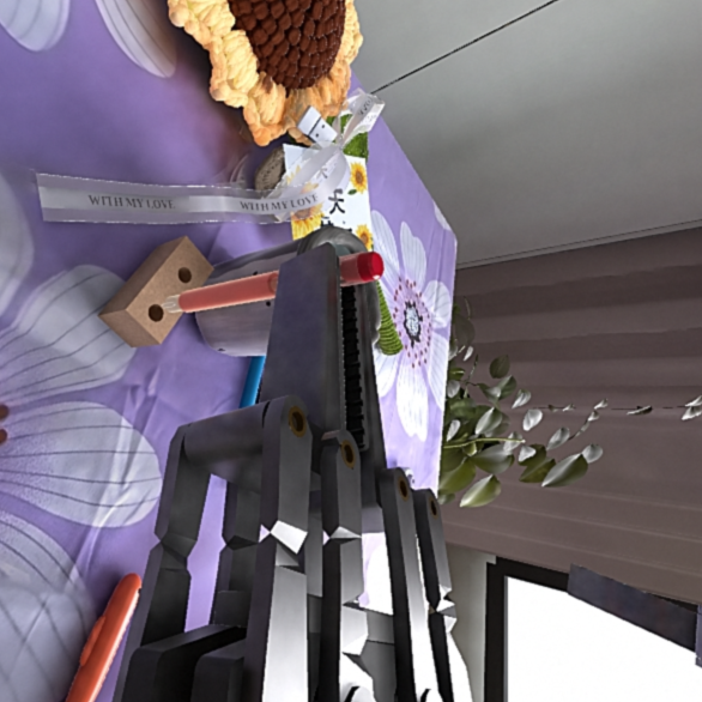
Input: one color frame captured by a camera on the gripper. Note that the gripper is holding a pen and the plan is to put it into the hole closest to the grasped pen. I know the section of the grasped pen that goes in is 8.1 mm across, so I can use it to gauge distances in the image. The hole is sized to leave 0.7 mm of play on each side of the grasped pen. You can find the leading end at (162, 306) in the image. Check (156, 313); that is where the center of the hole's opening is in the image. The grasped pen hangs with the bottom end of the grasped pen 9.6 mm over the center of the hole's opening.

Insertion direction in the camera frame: [-0.73, 0.14, 0.67]

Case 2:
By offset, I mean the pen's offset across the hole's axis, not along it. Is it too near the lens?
Yes
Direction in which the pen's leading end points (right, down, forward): [-0.73, 0.13, 0.67]
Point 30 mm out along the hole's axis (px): (190, 306)

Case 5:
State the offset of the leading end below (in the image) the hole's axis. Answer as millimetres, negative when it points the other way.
-3
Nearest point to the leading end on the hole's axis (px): (166, 310)

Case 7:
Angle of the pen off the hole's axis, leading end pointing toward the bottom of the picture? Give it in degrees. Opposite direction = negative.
-1

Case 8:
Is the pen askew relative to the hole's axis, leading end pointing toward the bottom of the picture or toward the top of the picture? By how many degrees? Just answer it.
1 degree up
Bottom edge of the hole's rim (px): (157, 321)
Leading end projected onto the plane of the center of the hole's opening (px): (152, 308)
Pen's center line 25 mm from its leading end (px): (192, 300)
